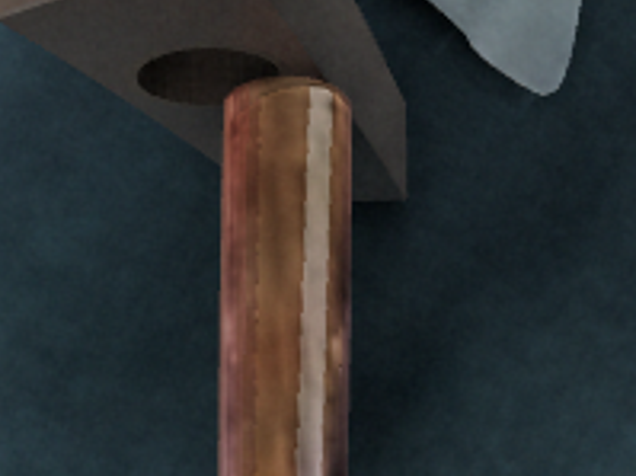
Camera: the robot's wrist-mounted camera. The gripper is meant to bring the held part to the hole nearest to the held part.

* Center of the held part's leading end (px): (287,96)
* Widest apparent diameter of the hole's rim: 145 px
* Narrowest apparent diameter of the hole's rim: 56 px
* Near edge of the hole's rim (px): (205,48)
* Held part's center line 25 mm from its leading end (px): (286,215)
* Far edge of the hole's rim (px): (211,104)

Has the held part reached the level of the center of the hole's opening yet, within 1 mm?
Yes
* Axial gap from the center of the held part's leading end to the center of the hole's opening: 0.3 mm
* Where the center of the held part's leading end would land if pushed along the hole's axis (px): (287,95)
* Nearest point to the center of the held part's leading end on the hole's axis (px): (209,79)

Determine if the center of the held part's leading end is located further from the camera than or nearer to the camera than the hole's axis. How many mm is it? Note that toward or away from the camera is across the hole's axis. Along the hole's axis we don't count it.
8.0 mm further

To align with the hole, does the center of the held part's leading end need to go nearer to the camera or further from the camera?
Nearer

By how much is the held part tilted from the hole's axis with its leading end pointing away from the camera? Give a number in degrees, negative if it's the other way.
0

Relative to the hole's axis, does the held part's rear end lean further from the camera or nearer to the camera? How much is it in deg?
0 degrees

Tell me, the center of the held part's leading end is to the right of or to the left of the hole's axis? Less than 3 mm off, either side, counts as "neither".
Right

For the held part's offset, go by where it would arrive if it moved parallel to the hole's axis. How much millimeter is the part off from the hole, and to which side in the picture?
14.5 mm to the right

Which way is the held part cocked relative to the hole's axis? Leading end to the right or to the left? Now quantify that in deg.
0 degrees
